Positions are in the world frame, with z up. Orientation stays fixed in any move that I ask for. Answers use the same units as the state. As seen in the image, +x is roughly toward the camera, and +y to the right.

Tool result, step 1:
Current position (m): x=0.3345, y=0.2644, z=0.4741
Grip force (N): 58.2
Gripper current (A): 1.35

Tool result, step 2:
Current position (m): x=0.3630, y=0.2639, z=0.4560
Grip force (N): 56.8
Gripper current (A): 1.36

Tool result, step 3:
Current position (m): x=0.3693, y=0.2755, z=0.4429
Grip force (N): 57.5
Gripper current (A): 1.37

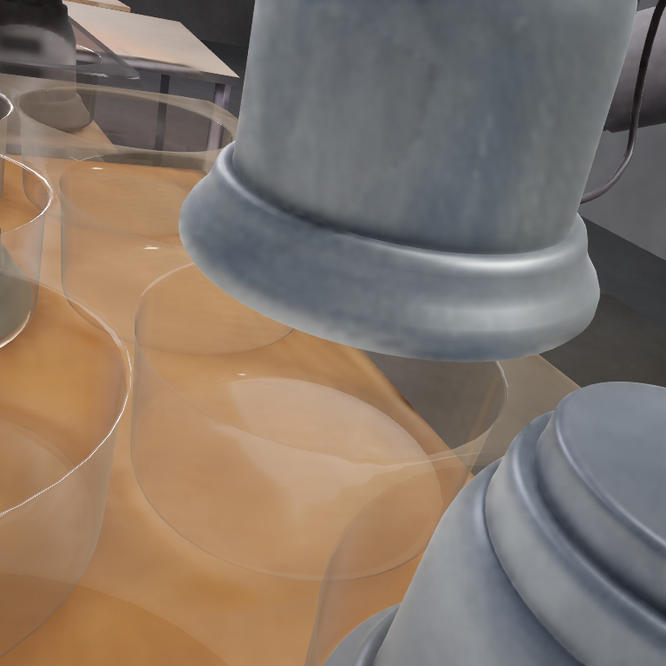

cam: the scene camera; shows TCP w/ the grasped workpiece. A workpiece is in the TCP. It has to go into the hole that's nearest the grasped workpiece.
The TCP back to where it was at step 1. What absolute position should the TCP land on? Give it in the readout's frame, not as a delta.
x=0.3345, y=0.2644, z=0.4741
